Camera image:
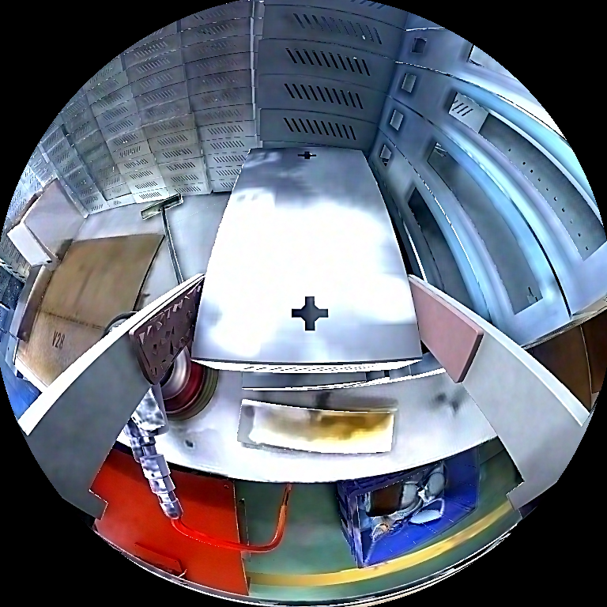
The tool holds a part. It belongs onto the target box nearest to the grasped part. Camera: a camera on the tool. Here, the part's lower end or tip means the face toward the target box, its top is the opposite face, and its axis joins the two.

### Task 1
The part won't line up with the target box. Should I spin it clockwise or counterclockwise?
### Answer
Spin it 3.6° counterclockwise.

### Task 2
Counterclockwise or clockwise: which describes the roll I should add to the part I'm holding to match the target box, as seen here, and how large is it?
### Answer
Counterclockwise, 3.6°.

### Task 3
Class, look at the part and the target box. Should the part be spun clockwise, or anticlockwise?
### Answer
anticlockwise

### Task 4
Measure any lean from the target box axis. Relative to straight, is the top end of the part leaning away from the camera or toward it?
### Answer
It leans 1.5 degrees toward the camera.

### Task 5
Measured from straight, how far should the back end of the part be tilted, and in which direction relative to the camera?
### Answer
1.5°, away from the camera

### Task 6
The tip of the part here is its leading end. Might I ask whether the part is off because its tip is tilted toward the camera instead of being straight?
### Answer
No

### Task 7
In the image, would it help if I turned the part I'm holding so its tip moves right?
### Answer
No

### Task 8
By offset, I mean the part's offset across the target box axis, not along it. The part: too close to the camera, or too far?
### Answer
Too far
